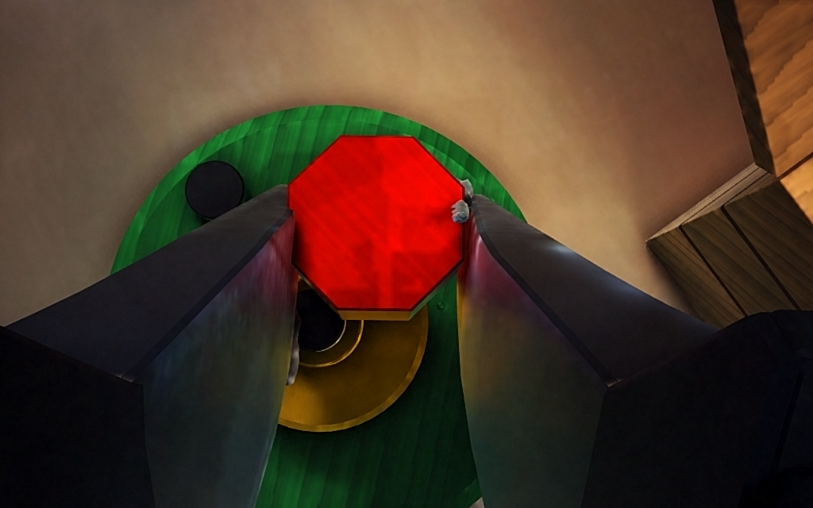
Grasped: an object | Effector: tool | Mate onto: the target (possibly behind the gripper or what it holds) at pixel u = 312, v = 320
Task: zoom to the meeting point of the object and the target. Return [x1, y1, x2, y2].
[210, 120, 540, 450]
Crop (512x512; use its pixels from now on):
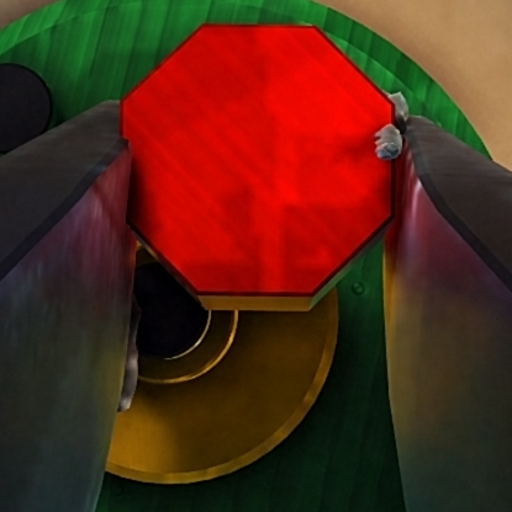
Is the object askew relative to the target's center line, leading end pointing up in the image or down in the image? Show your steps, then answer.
Leading end at (258, 189)
10 mm back along its center line: (257, 168)
If it were straight, that would be at (255, 174)
The difference has a component of 5.2 px up in the image
At about 13.15 px/mm, that's 5.2 / 13.15 = 0.4 mm
Its tail end leans asin(0.4 / 10) = 2° that way, so its leading end points down in the image
Final answer: down
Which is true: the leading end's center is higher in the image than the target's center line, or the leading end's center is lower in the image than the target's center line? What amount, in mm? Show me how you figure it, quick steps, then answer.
Leading end at (258, 189), target at (159, 310)
Gap along the axis ≈ 0.6 mm
Pushed straight on, it lands at (258, 190)
Its miss has a component of 120.1 px up in the image
Scale that way ≈ 12.14 px/mm
Offset = 120.1 / 12.14 = 9.9 mm
Final answer: 9.9 mm higher
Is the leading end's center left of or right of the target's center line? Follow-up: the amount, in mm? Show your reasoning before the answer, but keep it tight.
Leading end at (258, 189), target at (159, 310)
Gap along the axis ≈ 0.6 mm
Pushed straight on, it lands at (258, 190)
Its miss has a component of 98.9 px right
Scale that way ≈ 12.2 px/mm
Offset = 98.9 / 12.2 = 8.1 mm
Final answer: 8.1 mm right
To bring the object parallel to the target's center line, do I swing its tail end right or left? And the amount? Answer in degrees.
1° left
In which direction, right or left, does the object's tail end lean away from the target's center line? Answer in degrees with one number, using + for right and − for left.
1
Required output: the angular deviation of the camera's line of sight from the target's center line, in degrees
6
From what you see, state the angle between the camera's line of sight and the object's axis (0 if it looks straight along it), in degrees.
9
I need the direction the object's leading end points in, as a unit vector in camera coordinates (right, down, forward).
[-0.02, 0.14, 0.99]
